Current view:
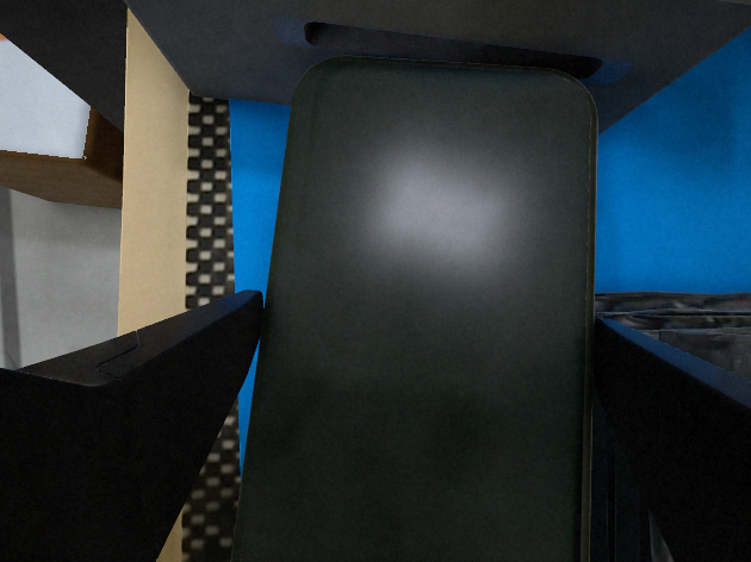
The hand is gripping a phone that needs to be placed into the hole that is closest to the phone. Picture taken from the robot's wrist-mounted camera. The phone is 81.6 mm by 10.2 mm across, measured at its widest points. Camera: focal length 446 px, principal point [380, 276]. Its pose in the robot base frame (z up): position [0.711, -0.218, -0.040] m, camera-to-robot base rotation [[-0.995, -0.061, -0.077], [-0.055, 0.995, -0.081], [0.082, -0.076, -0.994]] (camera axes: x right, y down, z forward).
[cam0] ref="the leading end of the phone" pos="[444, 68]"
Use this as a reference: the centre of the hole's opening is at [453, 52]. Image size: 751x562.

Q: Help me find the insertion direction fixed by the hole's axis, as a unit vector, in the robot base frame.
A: [-0.04, -1.00, 0.00]
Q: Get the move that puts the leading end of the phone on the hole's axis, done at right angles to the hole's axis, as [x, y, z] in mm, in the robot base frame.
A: [-2.0, 0.1, 0.5]
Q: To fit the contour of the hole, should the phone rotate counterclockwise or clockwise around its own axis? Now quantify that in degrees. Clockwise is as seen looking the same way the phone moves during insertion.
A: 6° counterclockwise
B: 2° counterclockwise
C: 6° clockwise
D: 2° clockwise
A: C
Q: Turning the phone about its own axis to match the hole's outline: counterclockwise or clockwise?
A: clockwise
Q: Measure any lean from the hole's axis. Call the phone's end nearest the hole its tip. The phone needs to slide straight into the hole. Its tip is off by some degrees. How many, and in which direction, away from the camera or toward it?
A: 4 degrees, away from the camera.
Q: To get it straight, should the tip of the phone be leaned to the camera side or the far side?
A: Lean it 4° to the camera side.
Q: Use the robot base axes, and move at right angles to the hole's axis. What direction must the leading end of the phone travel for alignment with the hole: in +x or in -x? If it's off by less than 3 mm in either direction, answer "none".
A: none
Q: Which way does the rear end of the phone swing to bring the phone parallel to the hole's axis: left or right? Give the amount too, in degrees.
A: 0°
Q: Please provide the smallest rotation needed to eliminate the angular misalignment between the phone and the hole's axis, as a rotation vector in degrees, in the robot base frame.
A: [-4, 0, 0]
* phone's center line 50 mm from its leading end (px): [431, 243]
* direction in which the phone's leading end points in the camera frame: [0.09, -0.98, 0.15]
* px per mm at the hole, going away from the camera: 2.1
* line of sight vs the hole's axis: 58°
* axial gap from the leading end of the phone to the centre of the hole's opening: 5 mm
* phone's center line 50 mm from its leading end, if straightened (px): [429, 246]
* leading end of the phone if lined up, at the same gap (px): [452, 68]
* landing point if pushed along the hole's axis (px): [446, 52]
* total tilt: 4°
